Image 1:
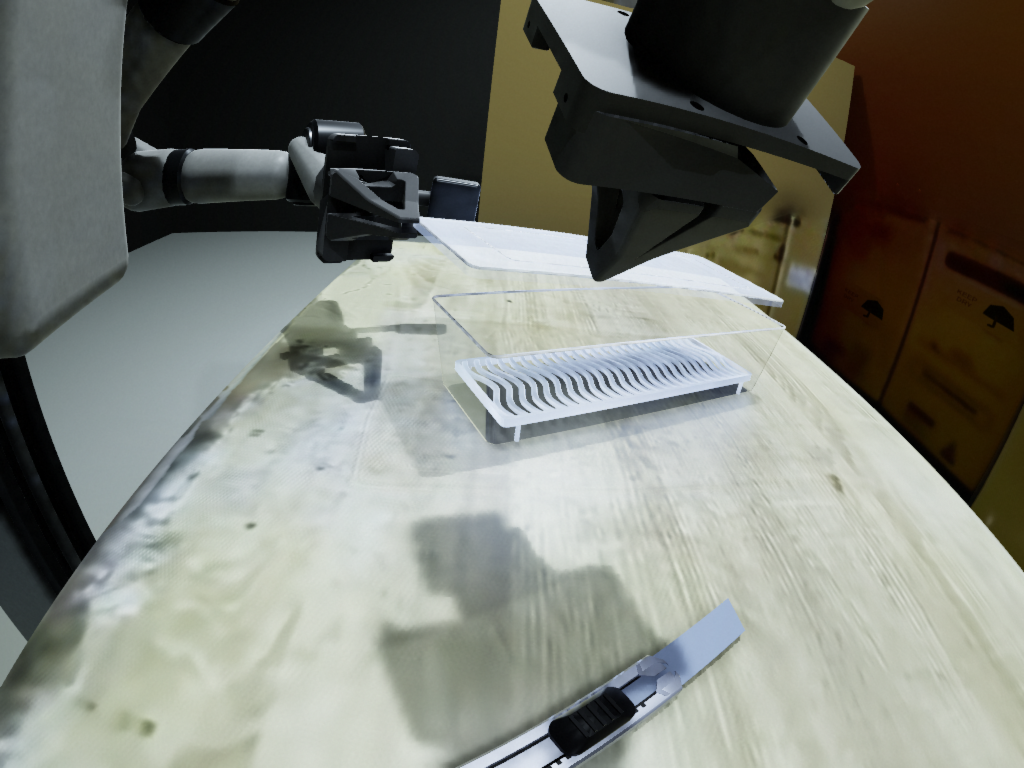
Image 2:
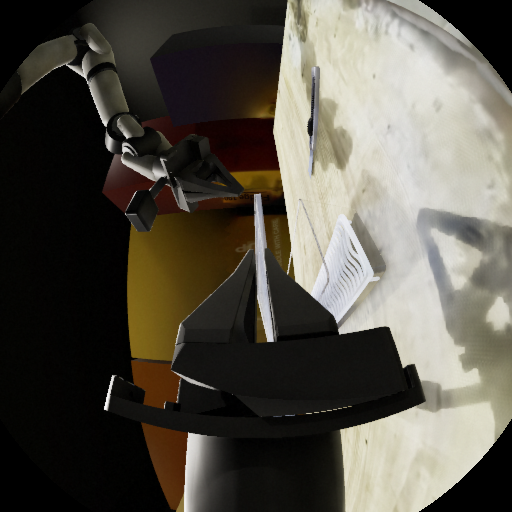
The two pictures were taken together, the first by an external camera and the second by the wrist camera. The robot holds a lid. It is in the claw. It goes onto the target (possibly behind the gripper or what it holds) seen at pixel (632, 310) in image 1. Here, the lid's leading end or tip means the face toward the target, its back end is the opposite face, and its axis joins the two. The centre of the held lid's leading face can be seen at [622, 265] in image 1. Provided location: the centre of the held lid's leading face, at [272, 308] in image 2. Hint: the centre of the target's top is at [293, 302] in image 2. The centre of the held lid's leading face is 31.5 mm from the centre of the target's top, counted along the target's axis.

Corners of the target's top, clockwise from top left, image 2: [299, 195], [329, 278], [287, 358], [280, 310]
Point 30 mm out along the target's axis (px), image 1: [639, 271]

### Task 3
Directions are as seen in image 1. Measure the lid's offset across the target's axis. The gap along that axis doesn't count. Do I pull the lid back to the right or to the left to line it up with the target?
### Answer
right

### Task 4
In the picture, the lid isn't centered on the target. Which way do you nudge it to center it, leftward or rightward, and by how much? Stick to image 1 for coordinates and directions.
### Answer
Rightward, 13 mm
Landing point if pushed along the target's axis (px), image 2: [295, 305]
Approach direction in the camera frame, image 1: [-0.10, 0.88, 0.46]

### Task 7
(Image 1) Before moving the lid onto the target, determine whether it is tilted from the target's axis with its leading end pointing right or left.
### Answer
Left

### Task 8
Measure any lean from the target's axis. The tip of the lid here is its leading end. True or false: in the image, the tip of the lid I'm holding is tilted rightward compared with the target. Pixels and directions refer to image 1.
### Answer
False
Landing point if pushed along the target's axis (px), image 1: [615, 305]
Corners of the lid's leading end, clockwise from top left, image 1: [411, 224], [697, 261], [783, 308], [469, 278]
